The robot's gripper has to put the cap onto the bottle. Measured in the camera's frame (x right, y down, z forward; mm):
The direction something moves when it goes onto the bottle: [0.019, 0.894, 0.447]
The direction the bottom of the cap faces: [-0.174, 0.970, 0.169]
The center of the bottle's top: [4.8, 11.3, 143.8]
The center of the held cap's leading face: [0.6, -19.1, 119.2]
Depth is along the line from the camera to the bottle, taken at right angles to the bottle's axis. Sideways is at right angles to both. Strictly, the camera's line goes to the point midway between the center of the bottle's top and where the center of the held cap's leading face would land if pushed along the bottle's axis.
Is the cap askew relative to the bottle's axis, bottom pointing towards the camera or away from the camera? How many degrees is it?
towards, 17°
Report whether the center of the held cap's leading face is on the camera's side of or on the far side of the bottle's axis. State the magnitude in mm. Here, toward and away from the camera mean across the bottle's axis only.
camera's side, 8.5 mm
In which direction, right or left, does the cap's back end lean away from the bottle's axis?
right
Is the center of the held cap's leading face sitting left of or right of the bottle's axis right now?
left
